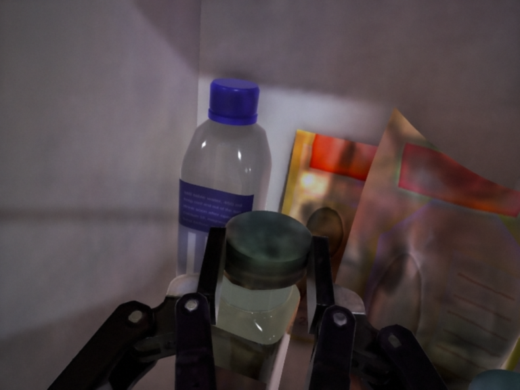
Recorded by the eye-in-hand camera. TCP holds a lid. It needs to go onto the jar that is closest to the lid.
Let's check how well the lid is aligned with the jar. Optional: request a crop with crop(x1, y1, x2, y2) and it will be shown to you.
crop(160, 130, 350, 320)
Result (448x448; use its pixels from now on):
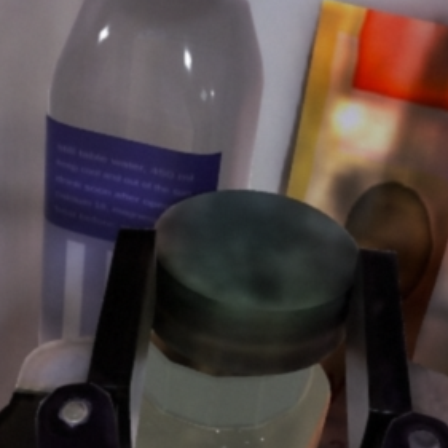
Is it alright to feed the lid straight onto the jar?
No. Move the lid 3.8 mm left and 3.3 mm towards the camera. Then guide it straight on.
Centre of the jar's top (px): (225, 318)
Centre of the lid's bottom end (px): (245, 303)
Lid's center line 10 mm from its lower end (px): (252, 265)
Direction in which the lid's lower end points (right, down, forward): [-0.13, 0.88, 0.45]
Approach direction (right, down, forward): [-0.11, 0.88, 0.46]
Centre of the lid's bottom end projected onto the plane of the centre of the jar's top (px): (244, 311)
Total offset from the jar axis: 5.1 mm
